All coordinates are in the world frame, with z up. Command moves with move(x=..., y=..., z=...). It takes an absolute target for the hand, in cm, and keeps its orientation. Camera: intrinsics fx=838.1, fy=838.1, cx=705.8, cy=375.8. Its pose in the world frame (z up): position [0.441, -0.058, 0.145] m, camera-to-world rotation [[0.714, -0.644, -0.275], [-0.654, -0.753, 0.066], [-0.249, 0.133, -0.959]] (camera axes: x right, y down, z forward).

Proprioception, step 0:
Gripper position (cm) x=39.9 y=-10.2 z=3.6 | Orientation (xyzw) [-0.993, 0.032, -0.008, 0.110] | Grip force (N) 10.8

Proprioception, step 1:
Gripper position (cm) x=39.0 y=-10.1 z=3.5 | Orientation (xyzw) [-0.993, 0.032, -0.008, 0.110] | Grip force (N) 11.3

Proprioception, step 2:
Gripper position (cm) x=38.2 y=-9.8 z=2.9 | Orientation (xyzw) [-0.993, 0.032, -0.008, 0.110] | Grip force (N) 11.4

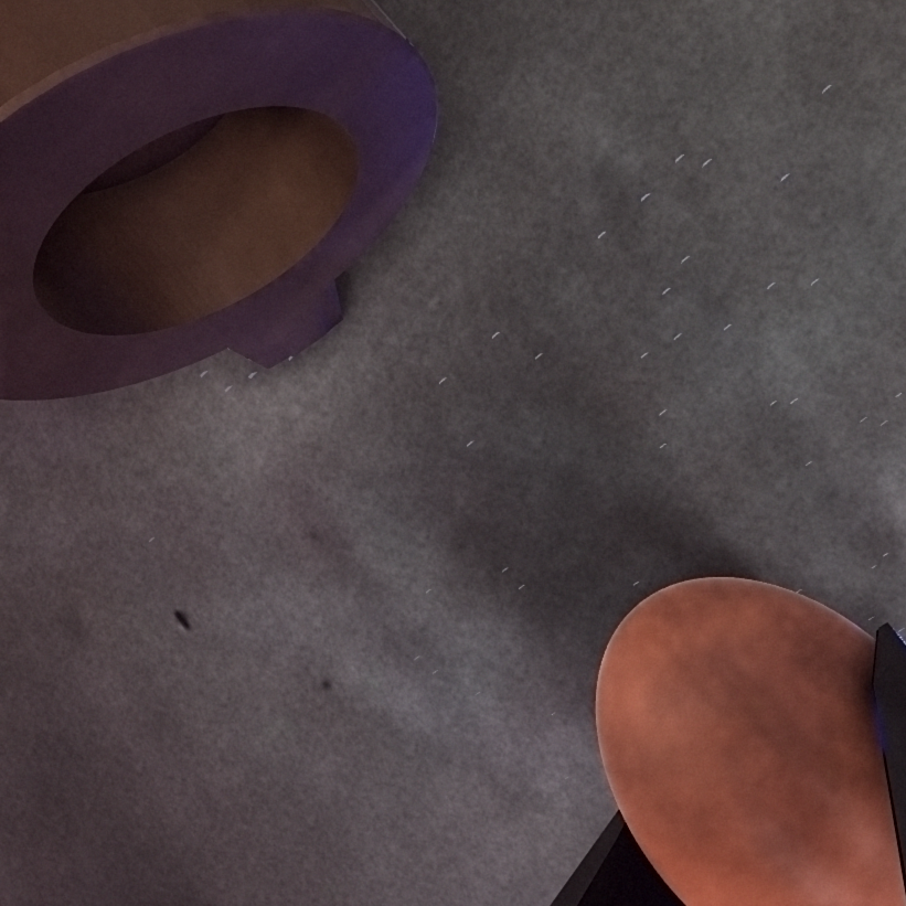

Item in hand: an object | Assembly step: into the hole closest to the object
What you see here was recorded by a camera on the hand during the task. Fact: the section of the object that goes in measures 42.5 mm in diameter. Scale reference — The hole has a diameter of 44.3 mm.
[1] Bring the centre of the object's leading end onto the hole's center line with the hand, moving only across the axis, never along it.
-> move(x=37.8, y=-9.8, z=3.9)
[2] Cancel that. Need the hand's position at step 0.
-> x=39.9 y=-10.2 z=3.6
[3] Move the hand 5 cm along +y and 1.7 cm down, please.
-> move(x=38.2, y=-4.8, z=1.2)
